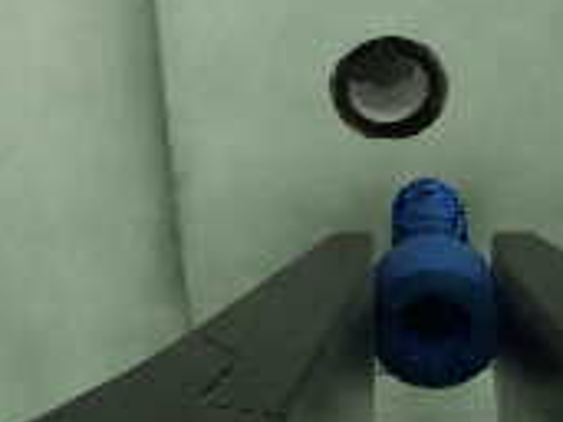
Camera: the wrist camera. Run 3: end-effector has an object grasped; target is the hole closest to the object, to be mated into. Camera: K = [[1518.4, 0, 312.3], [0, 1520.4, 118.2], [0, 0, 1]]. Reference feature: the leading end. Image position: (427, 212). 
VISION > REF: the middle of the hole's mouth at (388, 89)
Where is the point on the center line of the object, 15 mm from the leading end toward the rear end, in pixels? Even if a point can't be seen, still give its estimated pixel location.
(431, 271)
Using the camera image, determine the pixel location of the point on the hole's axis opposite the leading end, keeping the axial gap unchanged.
(395, 120)
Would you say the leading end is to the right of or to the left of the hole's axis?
Right
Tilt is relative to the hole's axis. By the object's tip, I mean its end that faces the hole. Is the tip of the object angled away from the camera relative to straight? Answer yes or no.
yes
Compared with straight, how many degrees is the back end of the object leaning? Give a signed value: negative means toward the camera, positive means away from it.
-10.4°
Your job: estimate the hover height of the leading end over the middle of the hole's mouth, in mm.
7.0
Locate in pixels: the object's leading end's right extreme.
(463, 205)
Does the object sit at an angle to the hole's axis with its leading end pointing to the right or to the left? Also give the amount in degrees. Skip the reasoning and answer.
3.5° right
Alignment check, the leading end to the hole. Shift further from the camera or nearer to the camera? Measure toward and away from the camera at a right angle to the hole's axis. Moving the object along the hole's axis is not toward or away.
Nearer
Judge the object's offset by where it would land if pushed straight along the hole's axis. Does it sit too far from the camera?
Yes.
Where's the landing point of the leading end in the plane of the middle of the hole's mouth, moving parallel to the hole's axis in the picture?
(420, 179)
